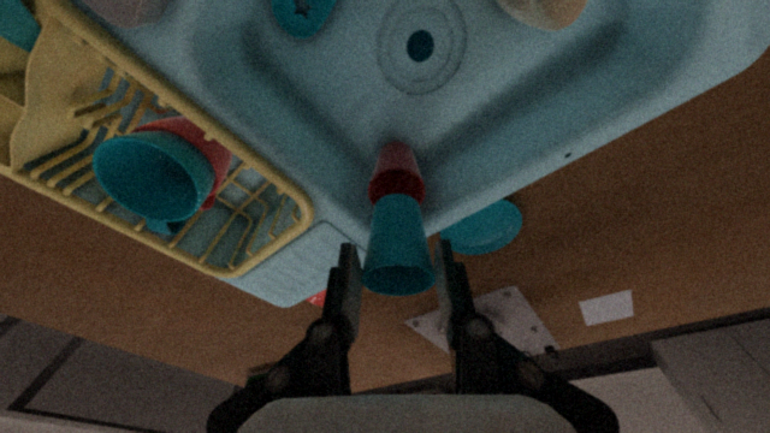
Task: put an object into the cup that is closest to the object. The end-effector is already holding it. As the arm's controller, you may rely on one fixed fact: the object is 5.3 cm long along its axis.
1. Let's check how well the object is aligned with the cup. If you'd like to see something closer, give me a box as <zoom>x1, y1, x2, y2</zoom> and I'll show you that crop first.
<zoom>310, 130, 470, 290</zoom>
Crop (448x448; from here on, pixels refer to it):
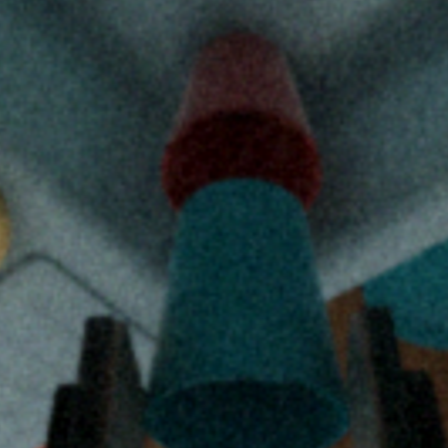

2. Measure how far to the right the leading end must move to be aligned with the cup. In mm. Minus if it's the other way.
0

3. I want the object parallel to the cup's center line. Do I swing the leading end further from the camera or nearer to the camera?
Further

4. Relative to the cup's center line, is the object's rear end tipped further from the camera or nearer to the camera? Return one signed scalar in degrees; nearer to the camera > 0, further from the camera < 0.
-10

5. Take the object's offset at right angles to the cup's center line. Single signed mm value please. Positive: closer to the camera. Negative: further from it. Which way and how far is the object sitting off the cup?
-2

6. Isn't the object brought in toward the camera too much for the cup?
No
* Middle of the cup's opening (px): [241, 178]
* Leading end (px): [241, 221]
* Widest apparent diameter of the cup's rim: 151 px
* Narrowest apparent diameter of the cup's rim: 123 px
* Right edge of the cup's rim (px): [317, 177]
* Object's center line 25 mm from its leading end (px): [243, 306]
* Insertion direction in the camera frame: [0.03, -0.66, 0.75]
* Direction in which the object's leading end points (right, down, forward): [0.01, -0.78, 0.62]
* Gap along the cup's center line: 15 mm
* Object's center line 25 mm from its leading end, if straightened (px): [242, 293]
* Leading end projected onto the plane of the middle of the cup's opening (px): [241, 186]
